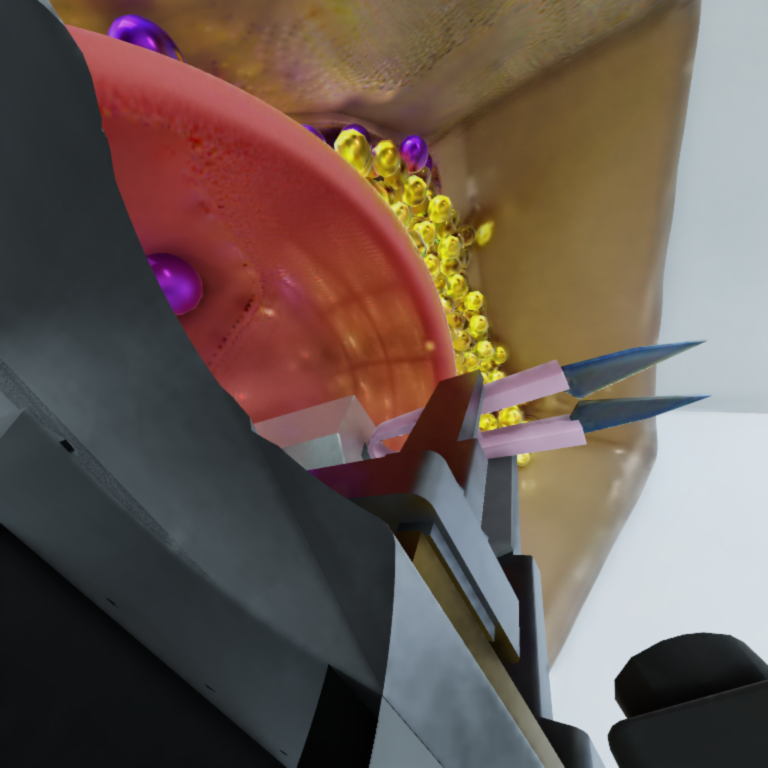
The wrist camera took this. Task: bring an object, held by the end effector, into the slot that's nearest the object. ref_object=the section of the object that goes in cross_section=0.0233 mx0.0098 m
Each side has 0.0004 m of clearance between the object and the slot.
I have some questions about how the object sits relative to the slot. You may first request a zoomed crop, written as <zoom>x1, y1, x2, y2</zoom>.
<zoom>320, 300, 640, 620</zoom>
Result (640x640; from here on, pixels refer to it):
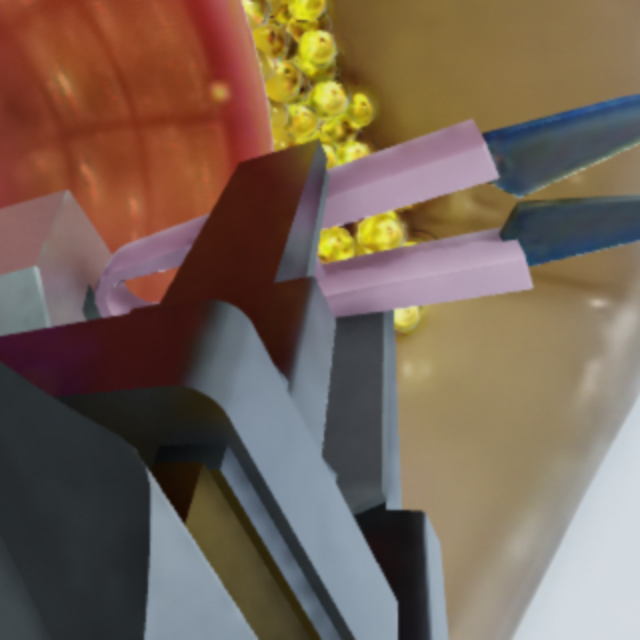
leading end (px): (106, 301)
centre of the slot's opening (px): (105, 343)
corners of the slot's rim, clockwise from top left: (89, 282), (125, 371), (121, 405), (82, 310)
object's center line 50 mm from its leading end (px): (336, 244)
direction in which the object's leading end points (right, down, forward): [-0.84, 0.30, 0.44]
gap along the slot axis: 1.9 mm
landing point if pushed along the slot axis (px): (98, 303)

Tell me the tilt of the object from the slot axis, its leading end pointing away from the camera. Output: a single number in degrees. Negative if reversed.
17

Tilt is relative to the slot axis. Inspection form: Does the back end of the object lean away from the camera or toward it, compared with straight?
The back end leans 17° toward the camera.

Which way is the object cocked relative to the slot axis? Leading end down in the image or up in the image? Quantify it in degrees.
up, 1 deg

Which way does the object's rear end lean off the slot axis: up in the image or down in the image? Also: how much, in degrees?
down, 1 deg

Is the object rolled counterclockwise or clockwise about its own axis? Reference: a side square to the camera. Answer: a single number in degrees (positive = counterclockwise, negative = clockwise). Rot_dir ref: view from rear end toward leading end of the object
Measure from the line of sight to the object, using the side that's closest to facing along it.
32

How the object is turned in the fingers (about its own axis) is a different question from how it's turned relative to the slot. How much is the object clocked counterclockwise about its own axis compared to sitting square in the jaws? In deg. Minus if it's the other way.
0
